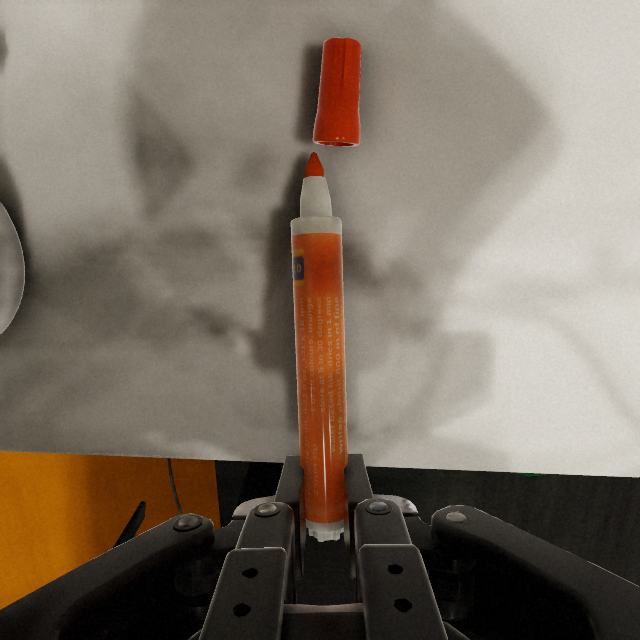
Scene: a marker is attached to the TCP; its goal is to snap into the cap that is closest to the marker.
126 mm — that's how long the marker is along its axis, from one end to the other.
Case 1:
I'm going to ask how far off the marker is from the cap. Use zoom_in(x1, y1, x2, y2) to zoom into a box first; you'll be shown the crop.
zoom_in(260, 110, 390, 240)
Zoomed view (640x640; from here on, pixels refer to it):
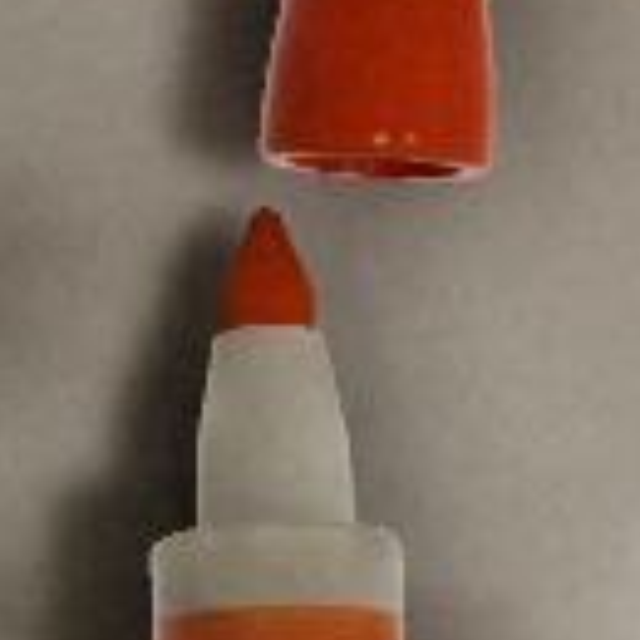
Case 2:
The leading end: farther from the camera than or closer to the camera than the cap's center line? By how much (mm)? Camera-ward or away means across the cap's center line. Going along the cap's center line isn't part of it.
Can't tell exactly from this view: probably between 3 mm closer and 10 mm farther. A closer look or another angle would help.
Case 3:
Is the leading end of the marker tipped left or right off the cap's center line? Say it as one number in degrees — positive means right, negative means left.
-5
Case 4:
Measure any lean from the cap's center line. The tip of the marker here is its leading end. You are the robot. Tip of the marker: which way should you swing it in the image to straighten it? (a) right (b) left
a
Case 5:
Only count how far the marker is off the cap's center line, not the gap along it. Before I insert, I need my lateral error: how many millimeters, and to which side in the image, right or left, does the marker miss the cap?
7 mm, left
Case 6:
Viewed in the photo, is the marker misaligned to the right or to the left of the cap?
Left
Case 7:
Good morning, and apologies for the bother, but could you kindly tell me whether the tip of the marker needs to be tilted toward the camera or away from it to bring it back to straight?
Toward
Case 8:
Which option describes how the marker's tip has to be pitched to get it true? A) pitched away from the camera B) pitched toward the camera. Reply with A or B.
B
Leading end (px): (264, 206)
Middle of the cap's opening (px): (374, 166)
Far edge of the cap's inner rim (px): (372, 175)
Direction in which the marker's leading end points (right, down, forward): [-0.03, -1.00, -0.05]
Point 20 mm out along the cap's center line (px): (353, 489)
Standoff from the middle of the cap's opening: 3 mm
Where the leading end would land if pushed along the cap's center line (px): (266, 164)
